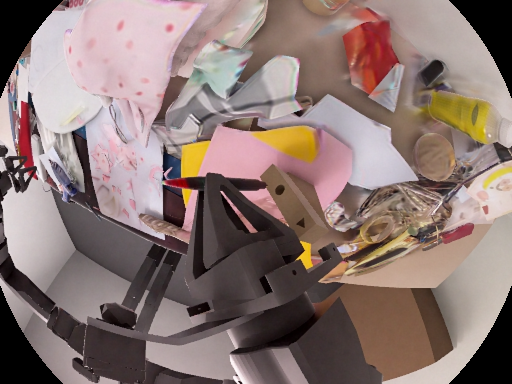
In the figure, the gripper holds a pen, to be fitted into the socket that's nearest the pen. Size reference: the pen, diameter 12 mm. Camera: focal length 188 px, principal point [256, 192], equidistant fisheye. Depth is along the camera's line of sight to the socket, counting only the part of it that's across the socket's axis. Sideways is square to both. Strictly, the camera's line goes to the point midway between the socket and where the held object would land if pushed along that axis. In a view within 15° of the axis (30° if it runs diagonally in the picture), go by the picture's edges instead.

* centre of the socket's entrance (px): [279, 189]
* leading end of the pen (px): [267, 185]
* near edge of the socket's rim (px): [283, 192]
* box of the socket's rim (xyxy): [275, 184, 284, 195]
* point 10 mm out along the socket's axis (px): [274, 186]
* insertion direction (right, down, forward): [0.65, 0.34, 0.67]
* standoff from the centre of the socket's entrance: 2.23 cm
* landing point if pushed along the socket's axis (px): [279, 192]
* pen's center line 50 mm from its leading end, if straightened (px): [233, 165]
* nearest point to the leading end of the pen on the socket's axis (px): [268, 182]

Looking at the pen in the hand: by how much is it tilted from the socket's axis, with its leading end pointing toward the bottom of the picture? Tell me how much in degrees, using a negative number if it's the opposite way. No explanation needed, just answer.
-17.2

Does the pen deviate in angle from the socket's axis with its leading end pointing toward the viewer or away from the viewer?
away

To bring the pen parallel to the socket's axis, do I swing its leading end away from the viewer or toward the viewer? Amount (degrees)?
toward, 11.6°
